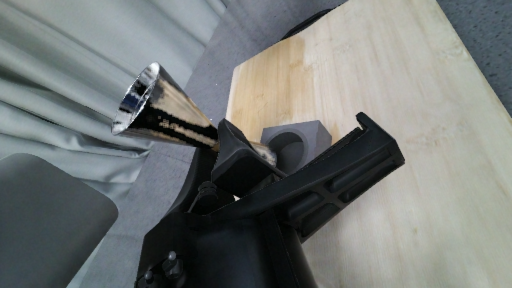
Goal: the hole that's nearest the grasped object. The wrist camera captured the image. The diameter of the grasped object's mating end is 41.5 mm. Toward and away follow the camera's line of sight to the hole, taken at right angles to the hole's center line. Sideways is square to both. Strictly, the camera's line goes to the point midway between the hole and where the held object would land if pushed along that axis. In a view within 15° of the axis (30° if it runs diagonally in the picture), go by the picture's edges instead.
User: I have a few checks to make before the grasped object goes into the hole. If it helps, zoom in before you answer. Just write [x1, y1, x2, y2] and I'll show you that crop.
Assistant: [70, 0, 350, 280]
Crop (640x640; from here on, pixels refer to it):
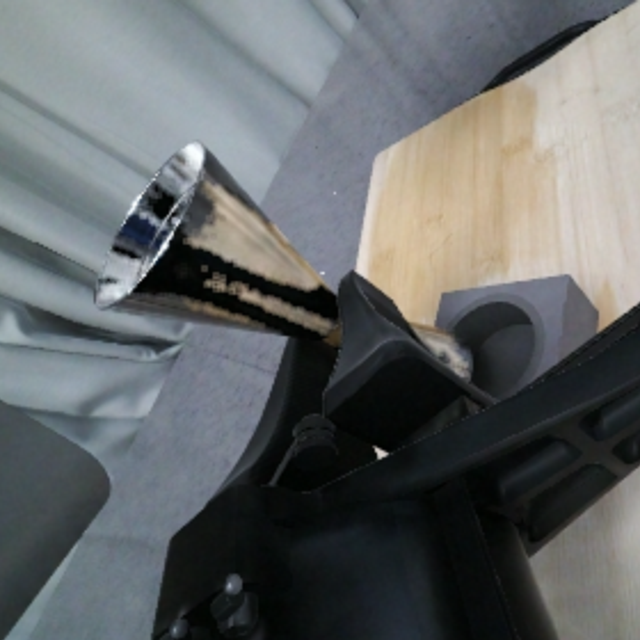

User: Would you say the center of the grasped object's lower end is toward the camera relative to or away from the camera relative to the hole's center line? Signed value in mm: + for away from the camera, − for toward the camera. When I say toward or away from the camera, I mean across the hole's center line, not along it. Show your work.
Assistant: Leading end at [429, 375], hole at [485, 349]
Gap along the axis ≈ 6.8 mm
Pushed straight in, it lands at [439, 380]
Its miss has a component of 20.9 px away from the camera
Scale that way ≈ 1.87 px/mm
Offset = 20.9 / 1.87 = 11.2 mm
Answer: 11.2

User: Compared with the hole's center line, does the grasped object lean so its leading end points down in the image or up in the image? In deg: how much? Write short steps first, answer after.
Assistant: Leading end at [429, 375]
50 mm back along its center line: [338, 325]
If it were straight, that would be at [340, 321]
The difference has a component of 4.4 px down in the image
At about 3.01 px/mm, that's 4.4 / 3.01 = 1.5 mm
Its back end leans asin(1.5 / 50) = 2° that way, so its leading end points up in the image
Answer: up, 2°

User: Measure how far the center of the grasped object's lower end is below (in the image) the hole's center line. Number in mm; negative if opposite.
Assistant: 21.1

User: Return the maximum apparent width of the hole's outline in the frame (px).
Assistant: 108 px

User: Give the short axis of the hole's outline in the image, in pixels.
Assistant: 83 px

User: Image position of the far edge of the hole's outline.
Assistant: [452, 329]

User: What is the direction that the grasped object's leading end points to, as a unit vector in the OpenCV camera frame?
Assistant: [0.61, 0.39, 0.69]

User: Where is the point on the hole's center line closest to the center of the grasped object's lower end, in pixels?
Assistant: [476, 342]
